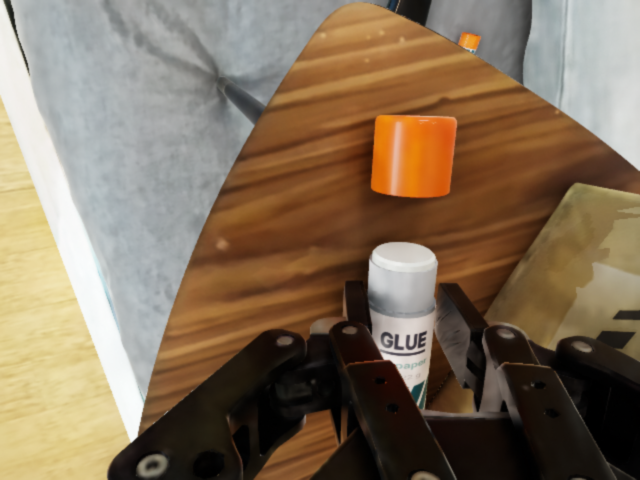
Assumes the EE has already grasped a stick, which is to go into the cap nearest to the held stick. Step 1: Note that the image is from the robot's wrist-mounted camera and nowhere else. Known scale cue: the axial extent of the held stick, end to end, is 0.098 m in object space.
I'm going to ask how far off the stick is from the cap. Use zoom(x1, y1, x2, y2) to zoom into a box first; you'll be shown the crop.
zoom(260, 120, 530, 390)
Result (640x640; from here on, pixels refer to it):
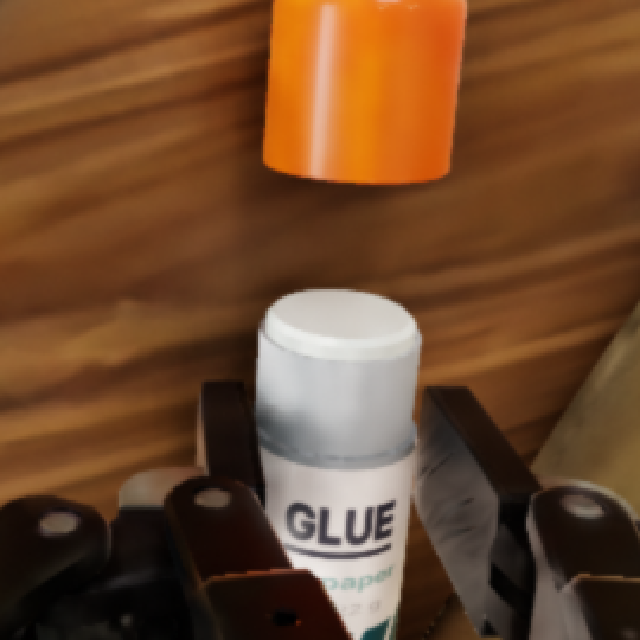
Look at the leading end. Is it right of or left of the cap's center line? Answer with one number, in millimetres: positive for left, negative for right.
0
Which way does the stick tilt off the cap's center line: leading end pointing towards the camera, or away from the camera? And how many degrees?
Towards, 3°
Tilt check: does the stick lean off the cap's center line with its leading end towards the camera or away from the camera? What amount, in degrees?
Towards, 3°
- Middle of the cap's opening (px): (354, 165)
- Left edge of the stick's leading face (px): (266, 305)
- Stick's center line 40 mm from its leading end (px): (323, 536)
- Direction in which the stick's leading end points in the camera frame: [0.01, -0.94, -0.34]
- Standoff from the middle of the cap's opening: 22 mm
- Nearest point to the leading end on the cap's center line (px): (343, 304)
